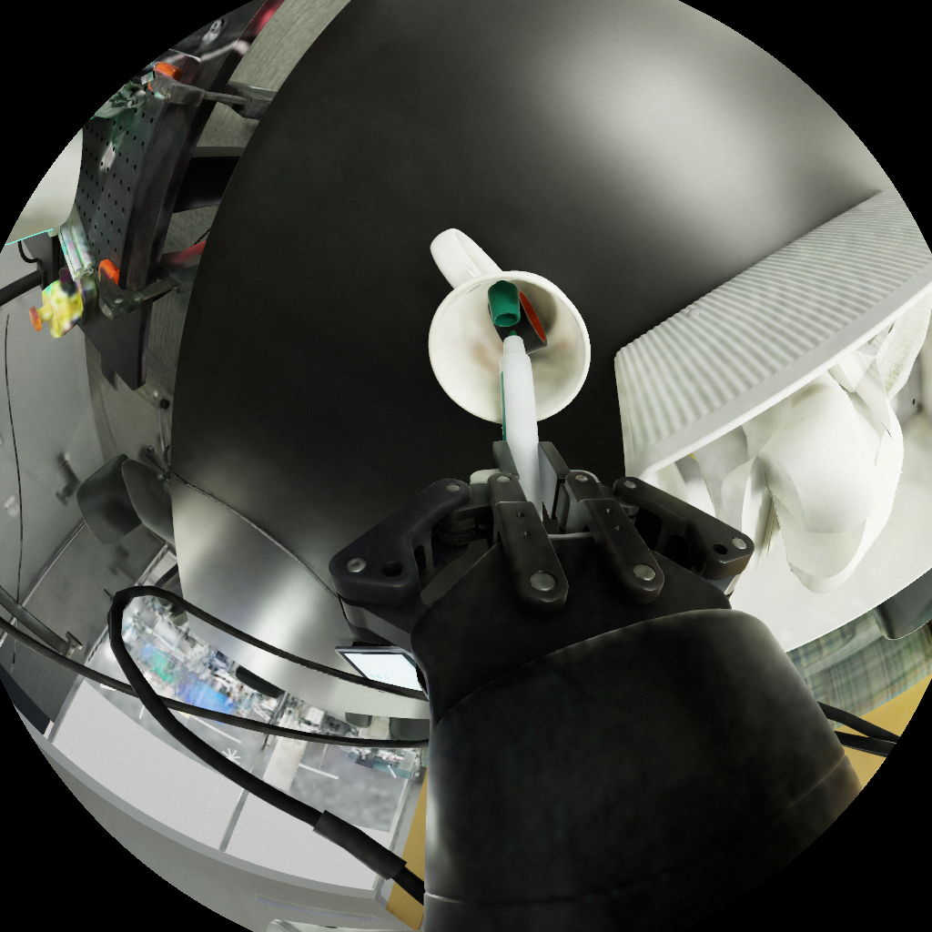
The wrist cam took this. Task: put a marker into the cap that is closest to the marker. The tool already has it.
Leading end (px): (512, 331)
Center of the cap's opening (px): (506, 319)
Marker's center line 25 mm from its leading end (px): (515, 366)
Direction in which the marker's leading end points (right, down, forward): [0.00, -0.95, 0.30]
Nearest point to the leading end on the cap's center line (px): (506, 329)
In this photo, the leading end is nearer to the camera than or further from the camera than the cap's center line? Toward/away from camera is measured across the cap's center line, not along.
Further
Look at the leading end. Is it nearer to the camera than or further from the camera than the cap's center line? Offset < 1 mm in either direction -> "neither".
Further
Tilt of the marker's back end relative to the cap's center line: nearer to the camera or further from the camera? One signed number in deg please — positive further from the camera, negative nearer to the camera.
-7.2
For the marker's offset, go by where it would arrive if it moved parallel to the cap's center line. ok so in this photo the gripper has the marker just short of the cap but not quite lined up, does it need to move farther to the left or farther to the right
farther to the left
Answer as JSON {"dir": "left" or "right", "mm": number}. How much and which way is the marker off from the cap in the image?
{"dir": "right", "mm": 3.1}
